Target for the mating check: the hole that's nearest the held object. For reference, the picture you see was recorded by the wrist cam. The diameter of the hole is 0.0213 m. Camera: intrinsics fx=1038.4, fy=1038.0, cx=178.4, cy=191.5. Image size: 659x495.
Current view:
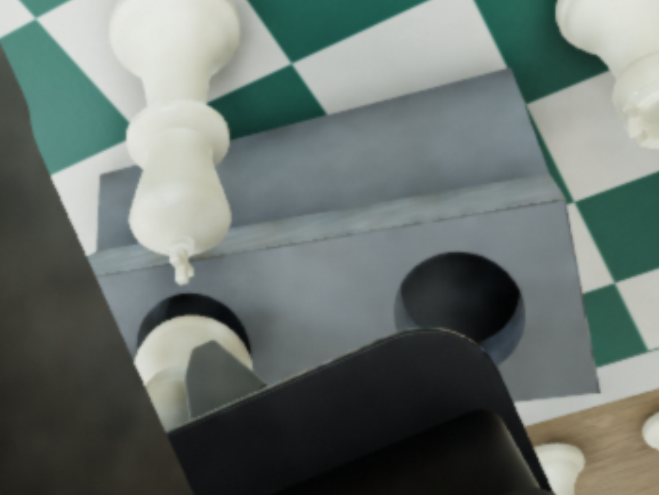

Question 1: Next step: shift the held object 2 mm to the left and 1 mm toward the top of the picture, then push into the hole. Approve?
Not yet. Tilt the held object's tail end 8.2° to the left and 2.8° toward the bottom of the picture, pivoting on its leading end. Then make that move, and guide it straight in.
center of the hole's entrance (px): [192, 351]
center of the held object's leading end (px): [194, 372]
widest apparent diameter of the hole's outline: 119 px
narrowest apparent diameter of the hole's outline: 109 px
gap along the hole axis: 8 mm
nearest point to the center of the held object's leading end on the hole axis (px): [181, 363]
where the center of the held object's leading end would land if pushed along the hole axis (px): [204, 359]
